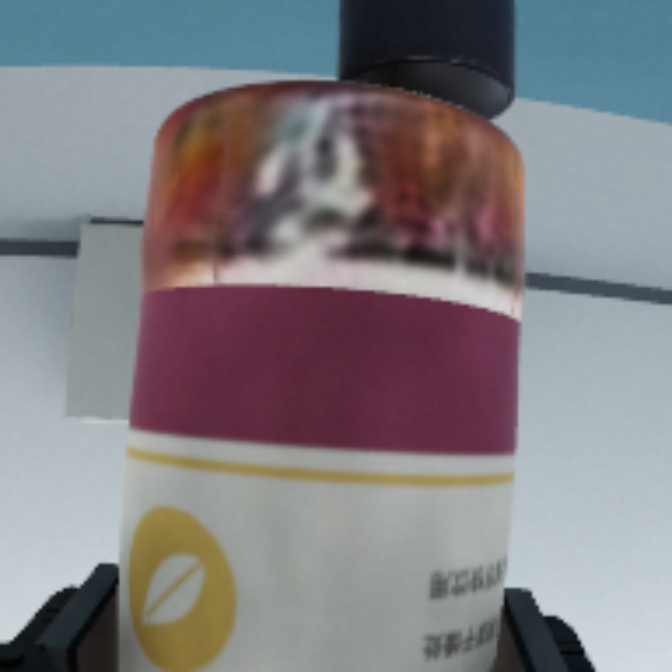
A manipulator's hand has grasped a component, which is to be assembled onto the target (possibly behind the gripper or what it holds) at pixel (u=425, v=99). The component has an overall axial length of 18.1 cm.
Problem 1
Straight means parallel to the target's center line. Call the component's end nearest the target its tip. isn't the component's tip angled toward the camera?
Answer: yes
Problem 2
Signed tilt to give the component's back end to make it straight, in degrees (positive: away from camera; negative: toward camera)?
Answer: -4°
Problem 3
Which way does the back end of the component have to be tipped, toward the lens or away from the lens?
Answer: Toward the lens
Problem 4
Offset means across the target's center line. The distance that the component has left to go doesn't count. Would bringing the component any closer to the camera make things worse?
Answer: No
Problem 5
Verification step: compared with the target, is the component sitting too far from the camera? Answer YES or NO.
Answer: YES
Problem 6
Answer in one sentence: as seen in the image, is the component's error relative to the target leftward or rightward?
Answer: Its error is leftward.
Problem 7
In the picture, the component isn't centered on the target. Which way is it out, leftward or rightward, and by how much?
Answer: Leftward, 14.3 mm
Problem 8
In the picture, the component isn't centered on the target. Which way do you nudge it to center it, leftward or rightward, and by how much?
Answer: Rightward, 14.3 mm
